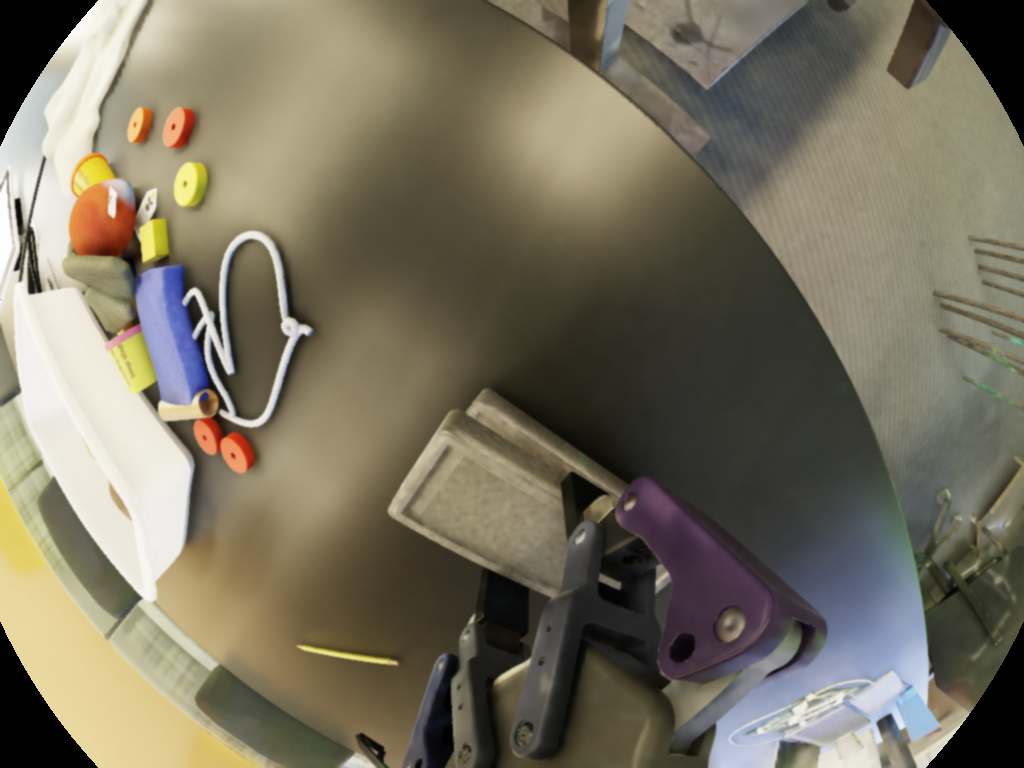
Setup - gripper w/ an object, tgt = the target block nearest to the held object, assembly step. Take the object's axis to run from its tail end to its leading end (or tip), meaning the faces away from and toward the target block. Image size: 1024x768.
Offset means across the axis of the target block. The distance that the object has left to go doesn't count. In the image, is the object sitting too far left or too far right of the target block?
Left
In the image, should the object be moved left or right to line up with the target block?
Right
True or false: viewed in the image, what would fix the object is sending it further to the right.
True
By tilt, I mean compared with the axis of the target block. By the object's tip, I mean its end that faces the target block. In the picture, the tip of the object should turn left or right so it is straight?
right
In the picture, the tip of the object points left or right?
left
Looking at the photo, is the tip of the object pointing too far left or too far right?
It's pointing too far left.
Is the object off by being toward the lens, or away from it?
Toward the lens, 9.8 mm.
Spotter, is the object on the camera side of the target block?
Yes
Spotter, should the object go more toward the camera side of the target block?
No
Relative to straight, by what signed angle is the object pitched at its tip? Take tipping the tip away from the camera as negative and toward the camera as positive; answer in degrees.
-1.8°
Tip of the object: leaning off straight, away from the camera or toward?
Away
